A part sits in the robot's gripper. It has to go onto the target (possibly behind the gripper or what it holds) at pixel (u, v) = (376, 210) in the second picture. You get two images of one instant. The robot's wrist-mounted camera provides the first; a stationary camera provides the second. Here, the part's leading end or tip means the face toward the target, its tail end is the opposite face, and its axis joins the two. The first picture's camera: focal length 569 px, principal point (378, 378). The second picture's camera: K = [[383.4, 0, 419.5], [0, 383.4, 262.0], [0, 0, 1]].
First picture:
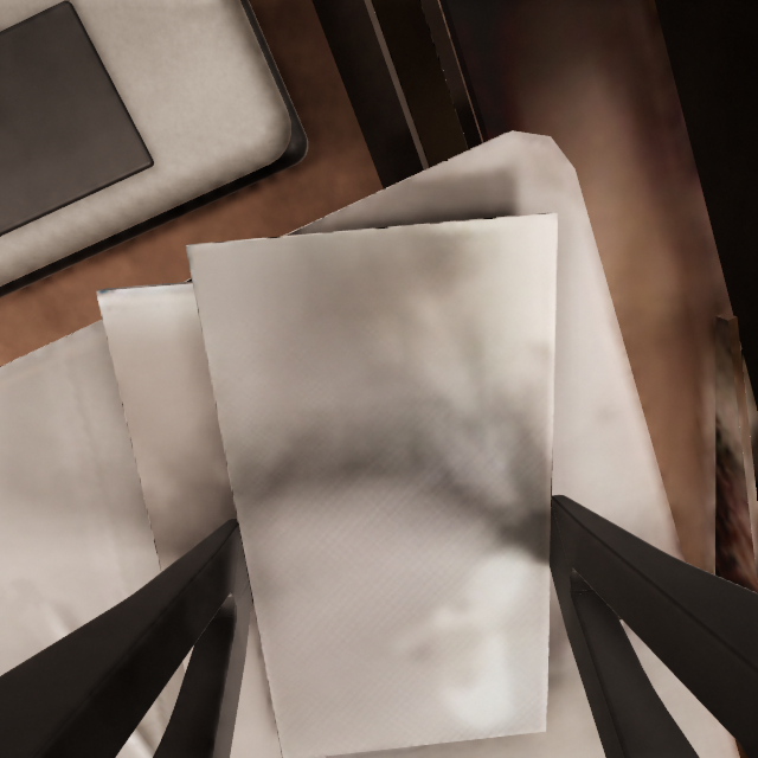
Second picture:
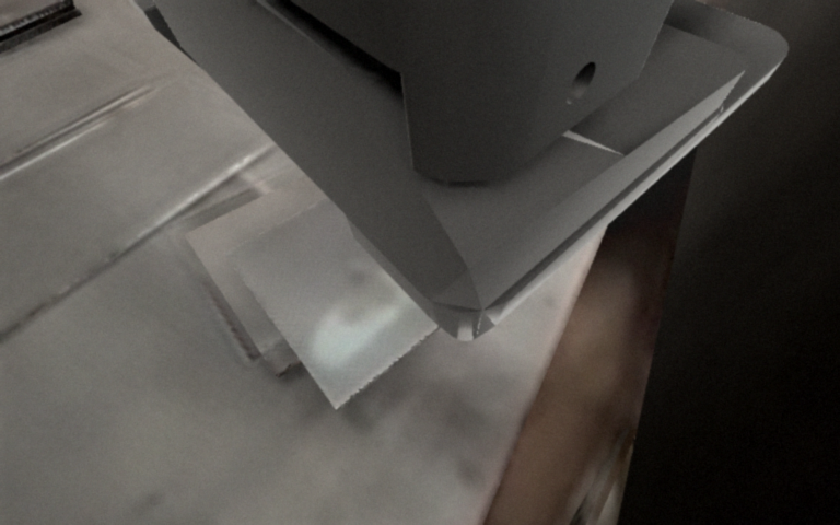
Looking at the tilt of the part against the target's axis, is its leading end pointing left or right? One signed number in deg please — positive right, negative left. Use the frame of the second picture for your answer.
1
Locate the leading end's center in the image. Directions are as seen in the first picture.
(396, 523)
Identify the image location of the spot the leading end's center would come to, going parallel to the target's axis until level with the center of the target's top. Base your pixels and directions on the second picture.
(425, 233)
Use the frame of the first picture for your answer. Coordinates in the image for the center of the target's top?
(307, 553)
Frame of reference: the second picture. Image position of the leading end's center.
(426, 227)
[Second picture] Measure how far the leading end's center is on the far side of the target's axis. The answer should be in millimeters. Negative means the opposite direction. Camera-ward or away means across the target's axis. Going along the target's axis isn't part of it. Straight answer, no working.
-9
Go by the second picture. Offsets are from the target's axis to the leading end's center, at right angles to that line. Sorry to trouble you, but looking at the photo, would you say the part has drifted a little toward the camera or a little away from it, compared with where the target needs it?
toward
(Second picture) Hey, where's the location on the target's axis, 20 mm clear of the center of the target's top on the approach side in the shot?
(375, 169)
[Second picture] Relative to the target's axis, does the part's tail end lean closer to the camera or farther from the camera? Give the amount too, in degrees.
farther, 1°
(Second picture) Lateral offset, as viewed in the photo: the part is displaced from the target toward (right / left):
Right
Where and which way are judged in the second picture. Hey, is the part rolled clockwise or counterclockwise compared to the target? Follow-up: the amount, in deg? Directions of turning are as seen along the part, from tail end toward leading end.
counterclockwise, 1°
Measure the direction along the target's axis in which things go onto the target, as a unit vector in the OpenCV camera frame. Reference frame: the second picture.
[-0.07, 0.53, 0.84]
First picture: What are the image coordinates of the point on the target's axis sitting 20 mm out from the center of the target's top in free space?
(302, 623)
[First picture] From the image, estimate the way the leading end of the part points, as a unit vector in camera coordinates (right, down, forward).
[-0.06, -0.32, 0.94]
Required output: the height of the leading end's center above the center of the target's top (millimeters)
3 mm
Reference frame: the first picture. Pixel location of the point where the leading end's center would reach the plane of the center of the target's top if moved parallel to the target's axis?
(395, 514)
